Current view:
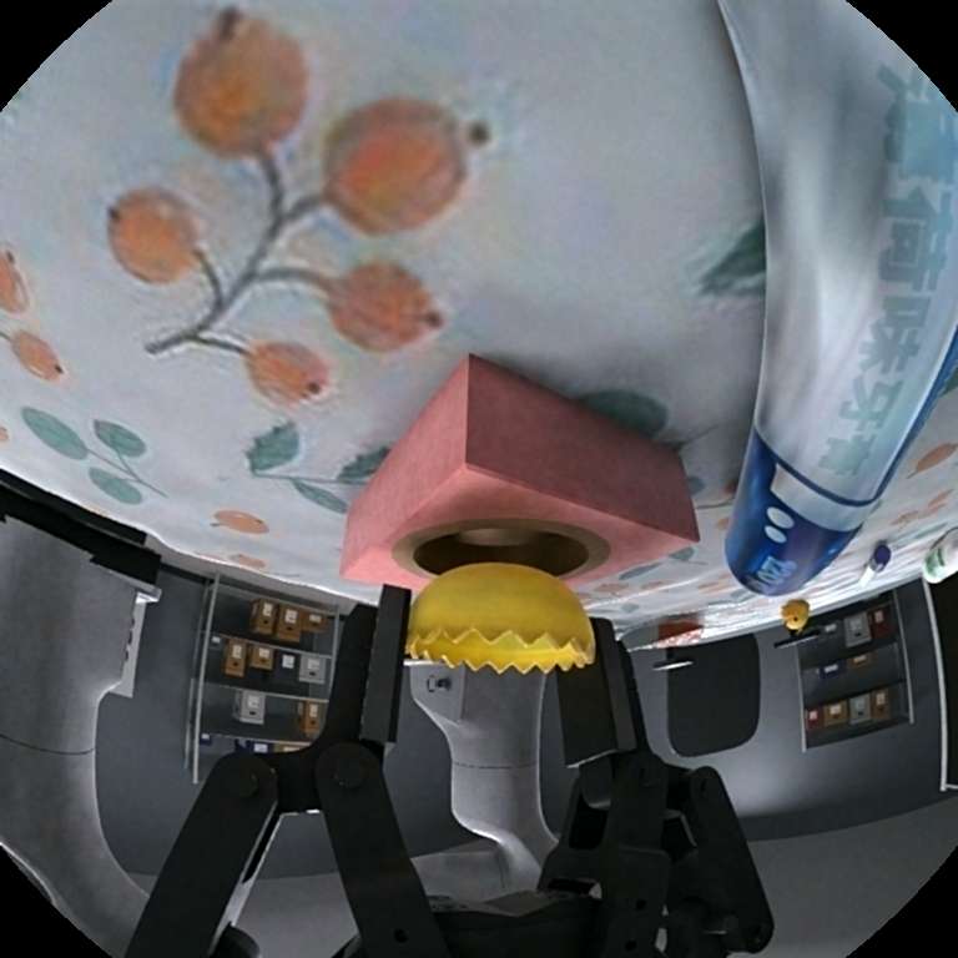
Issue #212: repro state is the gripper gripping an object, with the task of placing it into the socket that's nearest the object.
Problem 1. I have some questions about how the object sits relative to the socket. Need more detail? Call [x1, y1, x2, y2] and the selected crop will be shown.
[370, 460, 670, 760]
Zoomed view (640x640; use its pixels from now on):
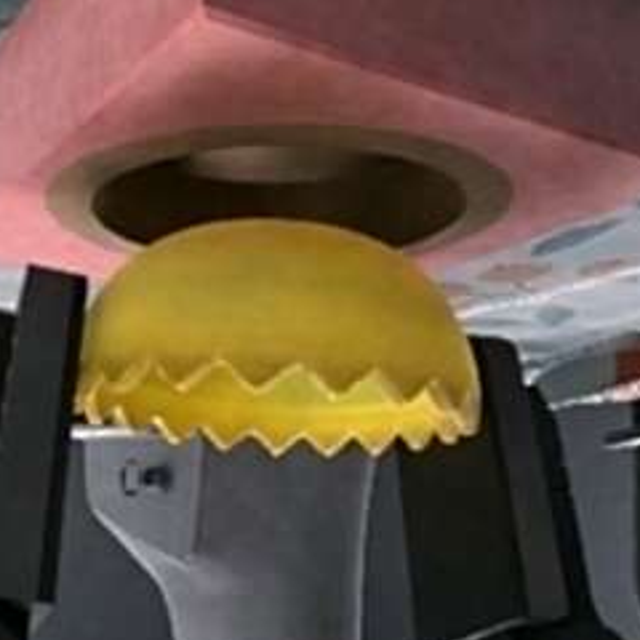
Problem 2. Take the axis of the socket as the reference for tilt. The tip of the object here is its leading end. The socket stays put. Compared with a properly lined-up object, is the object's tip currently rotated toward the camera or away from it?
The tip is rotated 4° away from the camera.
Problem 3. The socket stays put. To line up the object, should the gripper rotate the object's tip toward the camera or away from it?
Rotate the tip 4° toward the camera.
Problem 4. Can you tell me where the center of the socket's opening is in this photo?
[279, 217]
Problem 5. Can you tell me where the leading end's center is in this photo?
[280, 253]
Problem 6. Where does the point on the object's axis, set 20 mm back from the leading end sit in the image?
[269, 416]
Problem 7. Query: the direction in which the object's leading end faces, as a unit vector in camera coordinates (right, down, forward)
[0.08, -0.83, 0.55]
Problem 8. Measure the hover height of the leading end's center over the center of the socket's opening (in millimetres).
4.8 mm
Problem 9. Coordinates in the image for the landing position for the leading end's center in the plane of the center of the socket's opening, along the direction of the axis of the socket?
[279, 216]
